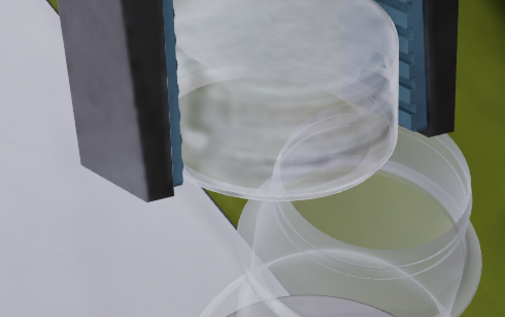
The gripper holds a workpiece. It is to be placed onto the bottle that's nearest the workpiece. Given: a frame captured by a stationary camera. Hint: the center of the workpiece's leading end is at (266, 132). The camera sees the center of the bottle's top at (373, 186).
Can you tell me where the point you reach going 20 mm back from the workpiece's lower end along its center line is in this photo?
(274, 26)

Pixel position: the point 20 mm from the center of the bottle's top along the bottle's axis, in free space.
(391, 106)

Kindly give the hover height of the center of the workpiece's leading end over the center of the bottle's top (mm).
15 mm

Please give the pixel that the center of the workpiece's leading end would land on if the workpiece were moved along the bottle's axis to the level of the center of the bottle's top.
(254, 194)

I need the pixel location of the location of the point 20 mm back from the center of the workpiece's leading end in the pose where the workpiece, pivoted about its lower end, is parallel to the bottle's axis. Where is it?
(282, 49)

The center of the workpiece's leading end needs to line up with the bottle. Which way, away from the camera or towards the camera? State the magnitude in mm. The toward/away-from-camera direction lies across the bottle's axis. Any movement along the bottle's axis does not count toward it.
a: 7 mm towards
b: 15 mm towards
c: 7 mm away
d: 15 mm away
c

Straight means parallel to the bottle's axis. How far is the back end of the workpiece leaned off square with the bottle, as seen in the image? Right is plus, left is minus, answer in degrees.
-6°

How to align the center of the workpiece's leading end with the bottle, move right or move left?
right

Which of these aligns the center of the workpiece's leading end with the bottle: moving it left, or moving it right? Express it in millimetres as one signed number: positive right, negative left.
19

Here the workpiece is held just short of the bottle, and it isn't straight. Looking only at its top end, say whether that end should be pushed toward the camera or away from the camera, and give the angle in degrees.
Toward the camera, 16°

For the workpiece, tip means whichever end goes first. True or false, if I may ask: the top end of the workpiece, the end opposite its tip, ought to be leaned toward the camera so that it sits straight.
True
